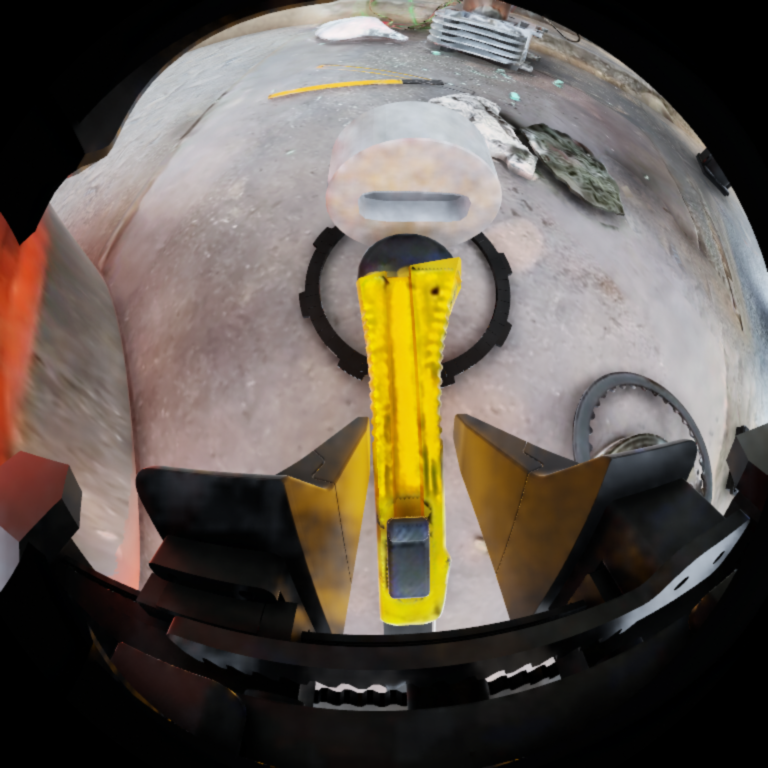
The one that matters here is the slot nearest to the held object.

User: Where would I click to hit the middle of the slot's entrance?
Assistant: (414, 207)
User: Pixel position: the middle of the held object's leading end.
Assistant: (405, 238)
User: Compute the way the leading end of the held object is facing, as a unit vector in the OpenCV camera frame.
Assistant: [-0.03, -0.97, 0.23]
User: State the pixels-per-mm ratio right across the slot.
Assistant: 2.6
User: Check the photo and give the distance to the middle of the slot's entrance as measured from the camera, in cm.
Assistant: 12.6 cm
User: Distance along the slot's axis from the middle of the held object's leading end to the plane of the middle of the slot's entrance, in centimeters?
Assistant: 0.0 cm
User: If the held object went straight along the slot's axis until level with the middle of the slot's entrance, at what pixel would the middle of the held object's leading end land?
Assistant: (405, 237)
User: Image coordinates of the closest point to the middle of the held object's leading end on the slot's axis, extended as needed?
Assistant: (414, 208)
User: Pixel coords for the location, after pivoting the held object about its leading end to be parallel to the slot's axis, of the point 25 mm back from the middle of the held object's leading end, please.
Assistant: (408, 287)
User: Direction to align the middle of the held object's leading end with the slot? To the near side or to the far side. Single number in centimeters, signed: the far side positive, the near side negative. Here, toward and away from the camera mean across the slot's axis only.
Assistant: -2.0
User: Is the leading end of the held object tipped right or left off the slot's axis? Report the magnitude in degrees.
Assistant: 1.5 deg left
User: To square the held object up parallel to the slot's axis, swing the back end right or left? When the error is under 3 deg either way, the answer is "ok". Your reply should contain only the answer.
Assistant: ok
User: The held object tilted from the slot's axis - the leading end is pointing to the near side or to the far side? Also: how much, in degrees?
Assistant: 4.0 deg to the far side
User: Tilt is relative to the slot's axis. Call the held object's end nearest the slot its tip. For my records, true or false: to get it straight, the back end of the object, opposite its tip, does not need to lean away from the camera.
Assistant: False
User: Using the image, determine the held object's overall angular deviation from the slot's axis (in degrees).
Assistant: 4.2
